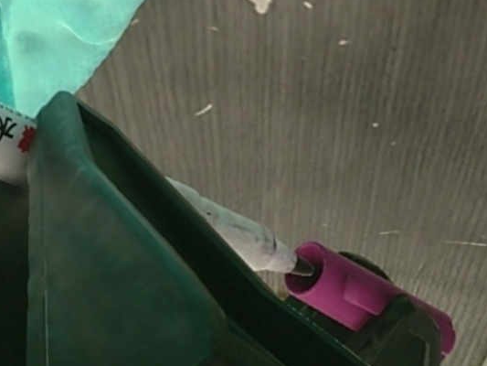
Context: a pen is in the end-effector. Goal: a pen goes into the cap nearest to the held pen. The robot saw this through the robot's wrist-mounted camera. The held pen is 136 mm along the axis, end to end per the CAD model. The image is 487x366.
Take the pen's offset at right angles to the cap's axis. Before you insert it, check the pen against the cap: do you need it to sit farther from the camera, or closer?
Farther
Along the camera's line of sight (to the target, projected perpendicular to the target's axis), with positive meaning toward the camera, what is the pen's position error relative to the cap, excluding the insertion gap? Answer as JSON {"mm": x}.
{"mm": 4}
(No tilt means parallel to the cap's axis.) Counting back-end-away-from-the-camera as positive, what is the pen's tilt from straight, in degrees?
-8 degrees
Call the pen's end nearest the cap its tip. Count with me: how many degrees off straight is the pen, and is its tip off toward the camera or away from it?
8 degrees, away from the camera.
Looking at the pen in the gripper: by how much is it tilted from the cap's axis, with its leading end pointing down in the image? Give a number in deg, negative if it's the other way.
-5
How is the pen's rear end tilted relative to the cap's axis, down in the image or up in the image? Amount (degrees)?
down, 5°
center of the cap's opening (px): (304, 268)
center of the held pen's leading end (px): (311, 270)
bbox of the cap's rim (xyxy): [286, 245, 323, 291]
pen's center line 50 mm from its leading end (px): (124, 193)
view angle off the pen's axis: 39°
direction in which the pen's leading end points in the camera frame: [0.67, 0.41, 0.62]
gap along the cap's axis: 1 mm
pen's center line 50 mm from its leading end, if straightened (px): (112, 157)
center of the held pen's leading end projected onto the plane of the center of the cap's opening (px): (316, 273)
